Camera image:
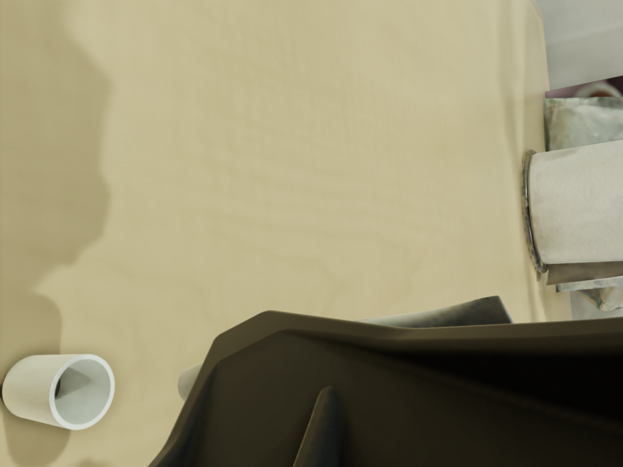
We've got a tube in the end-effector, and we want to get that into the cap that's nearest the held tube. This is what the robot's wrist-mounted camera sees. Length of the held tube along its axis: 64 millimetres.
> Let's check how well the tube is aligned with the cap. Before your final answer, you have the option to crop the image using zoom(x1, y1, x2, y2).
zoom(10, 247, 230, 467)
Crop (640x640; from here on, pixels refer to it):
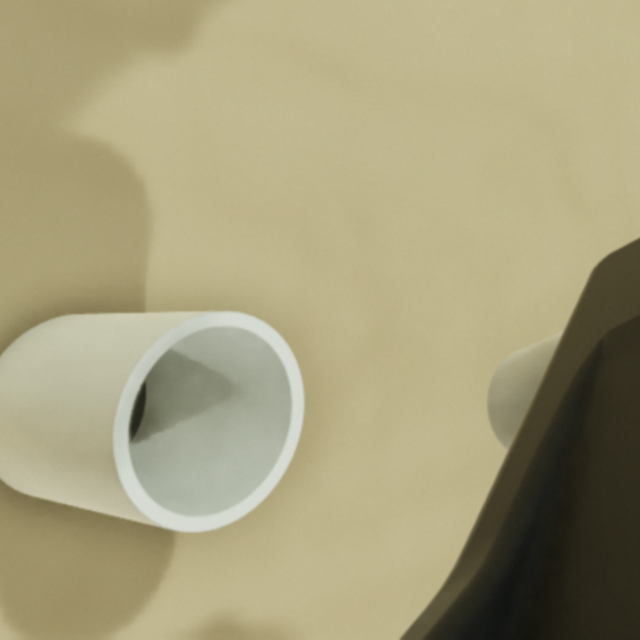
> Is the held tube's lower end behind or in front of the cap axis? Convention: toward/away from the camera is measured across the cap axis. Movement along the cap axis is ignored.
behind
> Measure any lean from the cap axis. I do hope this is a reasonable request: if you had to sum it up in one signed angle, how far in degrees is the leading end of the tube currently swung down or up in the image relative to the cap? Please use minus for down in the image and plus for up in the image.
-8°
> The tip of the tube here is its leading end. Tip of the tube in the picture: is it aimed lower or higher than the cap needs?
lower
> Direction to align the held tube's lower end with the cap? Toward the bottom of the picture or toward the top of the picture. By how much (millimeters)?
down, 3.1 mm
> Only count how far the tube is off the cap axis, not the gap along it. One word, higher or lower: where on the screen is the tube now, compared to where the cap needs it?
higher
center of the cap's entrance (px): [214, 419]
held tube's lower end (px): [519, 403]
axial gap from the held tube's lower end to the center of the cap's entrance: 22.2 mm
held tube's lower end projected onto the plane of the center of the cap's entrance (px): [304, 384]
